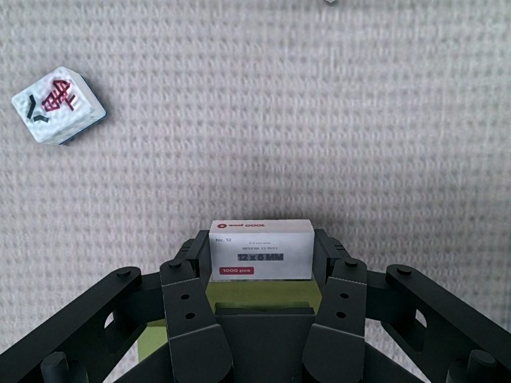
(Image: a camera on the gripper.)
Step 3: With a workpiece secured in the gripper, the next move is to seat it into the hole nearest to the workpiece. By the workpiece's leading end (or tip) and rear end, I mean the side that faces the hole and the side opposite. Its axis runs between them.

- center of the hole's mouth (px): (262, 310)
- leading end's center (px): (261, 271)
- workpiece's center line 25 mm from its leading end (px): (261, 233)
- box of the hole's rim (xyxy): [210, 301, 314, 320]
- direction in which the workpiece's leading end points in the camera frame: [0.01, 0.93, 0.37]
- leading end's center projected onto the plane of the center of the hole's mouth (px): (262, 315)
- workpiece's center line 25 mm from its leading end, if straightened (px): (261, 229)
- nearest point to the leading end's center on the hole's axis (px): (261, 267)
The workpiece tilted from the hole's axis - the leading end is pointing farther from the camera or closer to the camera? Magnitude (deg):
farther, 15 degrees
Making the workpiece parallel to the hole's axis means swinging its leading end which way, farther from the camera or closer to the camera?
closer
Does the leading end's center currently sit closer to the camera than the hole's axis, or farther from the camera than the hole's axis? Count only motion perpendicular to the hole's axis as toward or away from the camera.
closer
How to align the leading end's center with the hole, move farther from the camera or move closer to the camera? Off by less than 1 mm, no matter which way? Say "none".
farther
